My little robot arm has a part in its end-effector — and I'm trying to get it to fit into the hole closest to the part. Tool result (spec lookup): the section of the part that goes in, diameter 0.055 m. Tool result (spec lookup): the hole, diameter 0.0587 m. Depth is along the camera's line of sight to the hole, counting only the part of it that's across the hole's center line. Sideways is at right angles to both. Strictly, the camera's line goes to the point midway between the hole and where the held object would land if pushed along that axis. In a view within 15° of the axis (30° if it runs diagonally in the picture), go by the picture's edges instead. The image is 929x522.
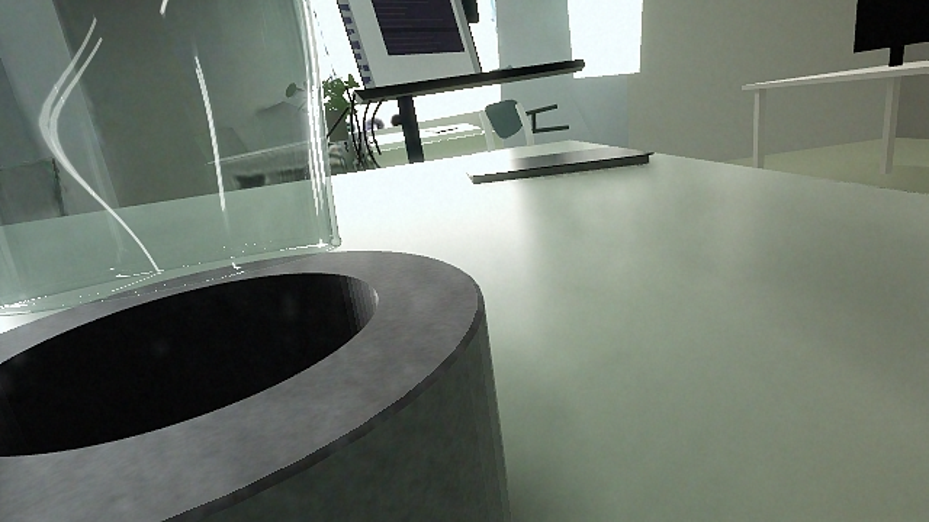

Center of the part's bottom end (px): (188, 279)
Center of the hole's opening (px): (191, 333)
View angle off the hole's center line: 73 degrees
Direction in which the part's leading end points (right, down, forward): [0.22, 0.98, 0.02]
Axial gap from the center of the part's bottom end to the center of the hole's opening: 8.0 mm
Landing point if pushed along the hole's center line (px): (202, 325)
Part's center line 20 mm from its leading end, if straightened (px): (150, 152)
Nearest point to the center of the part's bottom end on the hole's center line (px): (177, 286)

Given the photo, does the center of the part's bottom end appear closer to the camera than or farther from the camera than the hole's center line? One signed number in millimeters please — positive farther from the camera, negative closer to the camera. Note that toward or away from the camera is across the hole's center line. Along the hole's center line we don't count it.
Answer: +2.9

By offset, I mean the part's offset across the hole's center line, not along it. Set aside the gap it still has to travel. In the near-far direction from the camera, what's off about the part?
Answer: It's too far from the camera.

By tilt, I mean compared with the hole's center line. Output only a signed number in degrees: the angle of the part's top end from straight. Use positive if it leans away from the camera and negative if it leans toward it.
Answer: 16

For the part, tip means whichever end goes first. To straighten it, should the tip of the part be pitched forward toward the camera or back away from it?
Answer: The tip should be pitched back away from the camera.

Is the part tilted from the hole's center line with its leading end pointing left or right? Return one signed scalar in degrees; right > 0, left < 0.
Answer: -3

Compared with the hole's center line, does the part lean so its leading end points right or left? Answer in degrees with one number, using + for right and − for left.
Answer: -3
